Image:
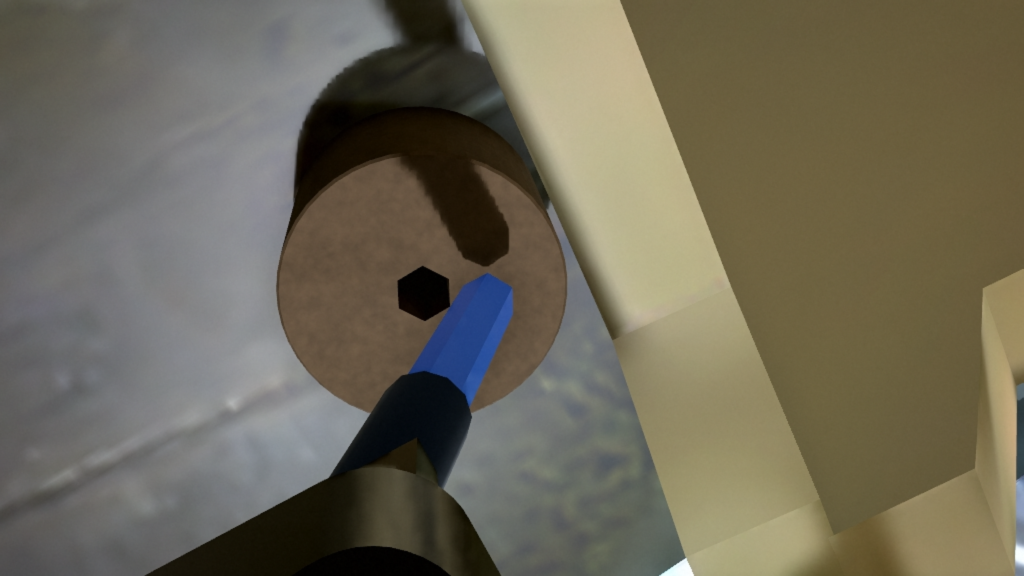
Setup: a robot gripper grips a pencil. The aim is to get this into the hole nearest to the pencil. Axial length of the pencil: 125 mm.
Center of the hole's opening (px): [423, 293]
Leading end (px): [488, 299]
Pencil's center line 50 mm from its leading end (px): [416, 431]
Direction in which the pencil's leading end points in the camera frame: [0.16, -0.32, 0.94]
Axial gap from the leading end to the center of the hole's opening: 14.4 mm
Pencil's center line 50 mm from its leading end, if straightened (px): [520, 448]
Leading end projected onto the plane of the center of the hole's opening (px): [481, 269]
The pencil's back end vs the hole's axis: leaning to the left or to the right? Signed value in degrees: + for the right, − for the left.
-14
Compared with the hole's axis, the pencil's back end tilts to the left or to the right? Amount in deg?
Left, 14°
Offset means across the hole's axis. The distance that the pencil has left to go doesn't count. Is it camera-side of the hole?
Yes.
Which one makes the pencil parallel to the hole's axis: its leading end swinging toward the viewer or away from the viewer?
Toward
